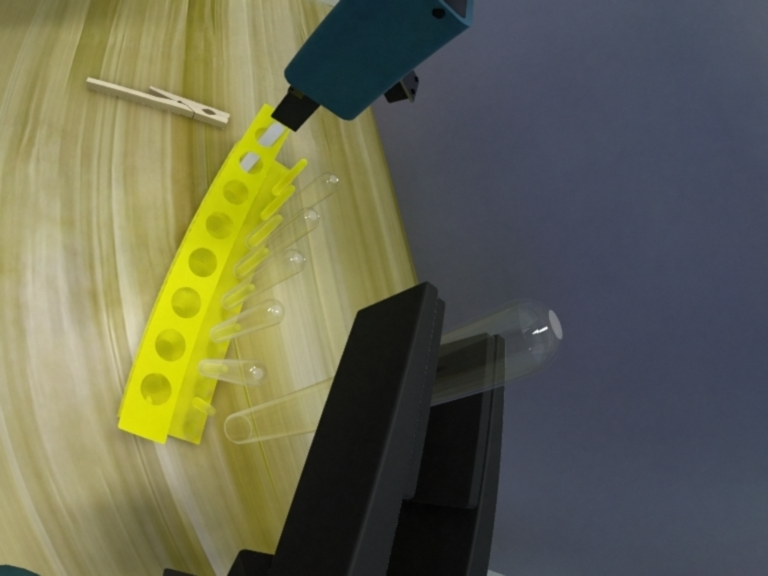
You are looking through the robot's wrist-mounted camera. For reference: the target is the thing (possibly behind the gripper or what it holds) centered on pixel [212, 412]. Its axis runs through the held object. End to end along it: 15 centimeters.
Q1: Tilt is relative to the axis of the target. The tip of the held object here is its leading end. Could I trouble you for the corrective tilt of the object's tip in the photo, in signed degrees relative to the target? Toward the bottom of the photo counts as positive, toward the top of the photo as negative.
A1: -13°
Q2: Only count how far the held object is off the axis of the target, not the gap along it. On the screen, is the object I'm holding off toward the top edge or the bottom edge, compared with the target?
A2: top
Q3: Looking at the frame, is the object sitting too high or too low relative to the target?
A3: Too high
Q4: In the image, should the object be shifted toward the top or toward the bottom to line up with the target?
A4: Toward the bottom
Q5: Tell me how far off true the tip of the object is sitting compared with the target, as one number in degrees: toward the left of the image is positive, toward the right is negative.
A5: 5°
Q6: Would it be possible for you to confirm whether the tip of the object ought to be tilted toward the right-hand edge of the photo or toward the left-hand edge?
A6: It ought to be tilted toward the right-hand edge.
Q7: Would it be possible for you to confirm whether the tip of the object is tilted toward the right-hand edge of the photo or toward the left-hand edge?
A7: It is tilted toward the left-hand edge.
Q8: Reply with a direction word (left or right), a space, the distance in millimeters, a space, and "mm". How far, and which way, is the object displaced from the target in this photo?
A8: left 4 mm
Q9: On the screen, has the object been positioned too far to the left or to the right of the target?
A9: It has been positioned too far to the left.
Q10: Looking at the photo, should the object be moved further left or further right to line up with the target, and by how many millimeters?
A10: Further right, 4 mm
